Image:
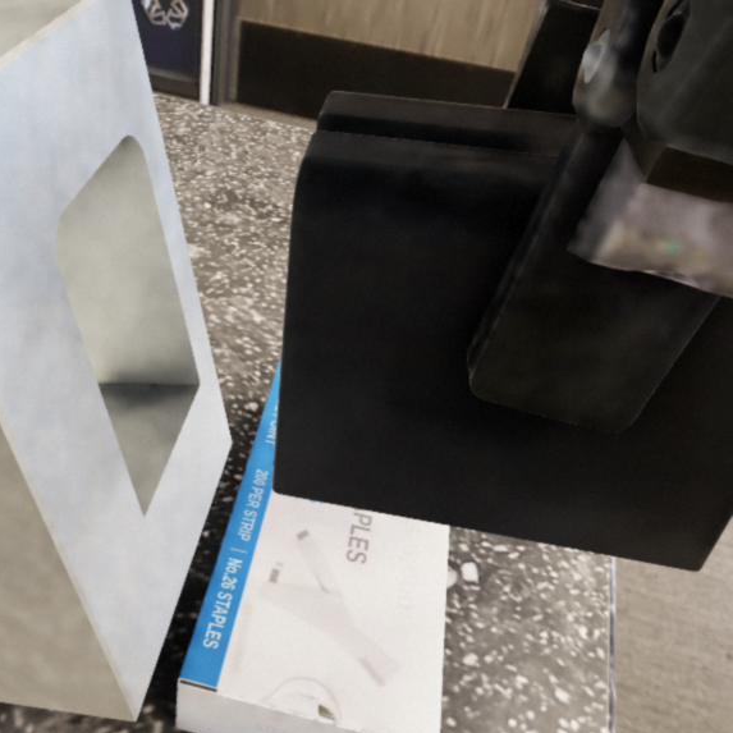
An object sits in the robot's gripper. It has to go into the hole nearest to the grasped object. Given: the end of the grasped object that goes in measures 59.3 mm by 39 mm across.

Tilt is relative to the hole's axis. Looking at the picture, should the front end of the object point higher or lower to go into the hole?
lower
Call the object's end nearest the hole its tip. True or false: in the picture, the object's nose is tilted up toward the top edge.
True
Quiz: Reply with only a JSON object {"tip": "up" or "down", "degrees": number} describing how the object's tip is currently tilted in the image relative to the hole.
{"tip": "up", "degrees": 9}
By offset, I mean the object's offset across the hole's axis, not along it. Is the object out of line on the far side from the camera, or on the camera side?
On the camera side, 1.3 mm.
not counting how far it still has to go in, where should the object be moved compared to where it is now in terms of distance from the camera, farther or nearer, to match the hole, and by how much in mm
farther, 1.3 mm
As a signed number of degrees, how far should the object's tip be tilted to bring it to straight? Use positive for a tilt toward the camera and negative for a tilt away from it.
-6°
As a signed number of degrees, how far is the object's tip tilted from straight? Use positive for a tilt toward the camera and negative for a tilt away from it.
+6°
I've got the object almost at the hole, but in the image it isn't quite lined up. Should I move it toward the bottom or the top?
bottom
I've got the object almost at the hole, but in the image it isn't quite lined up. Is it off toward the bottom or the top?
top
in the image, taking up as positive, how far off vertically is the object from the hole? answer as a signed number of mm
+5.6 mm
